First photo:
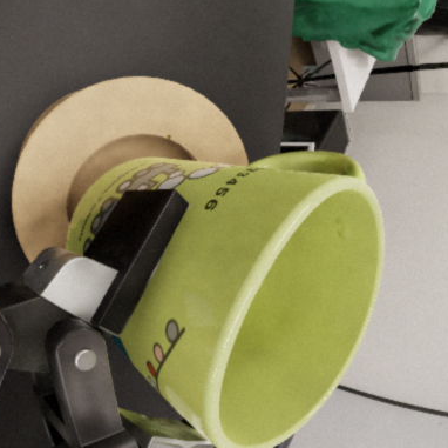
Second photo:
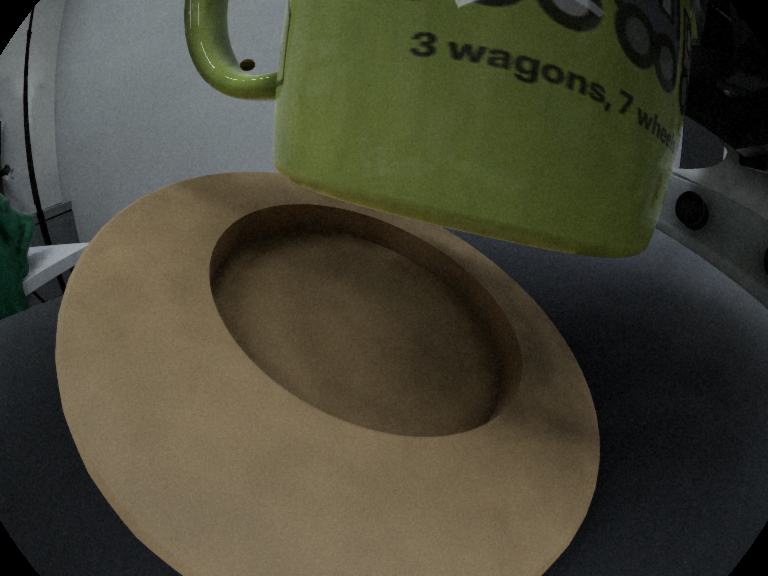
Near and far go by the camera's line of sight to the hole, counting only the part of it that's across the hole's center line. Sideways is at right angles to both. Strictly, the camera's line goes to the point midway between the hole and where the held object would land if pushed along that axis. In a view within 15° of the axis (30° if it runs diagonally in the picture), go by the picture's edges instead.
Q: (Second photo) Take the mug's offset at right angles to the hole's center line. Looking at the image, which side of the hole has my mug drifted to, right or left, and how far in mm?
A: Right, 6 mm
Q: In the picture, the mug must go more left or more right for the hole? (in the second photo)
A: More left
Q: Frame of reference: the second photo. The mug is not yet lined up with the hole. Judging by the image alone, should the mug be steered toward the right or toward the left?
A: Toward the left
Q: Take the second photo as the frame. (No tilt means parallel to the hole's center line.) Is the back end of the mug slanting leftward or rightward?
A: It slants leftward.
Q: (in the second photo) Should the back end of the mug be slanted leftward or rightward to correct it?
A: It should be slanted rightward.
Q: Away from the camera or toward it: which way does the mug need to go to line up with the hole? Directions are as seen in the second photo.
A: toward
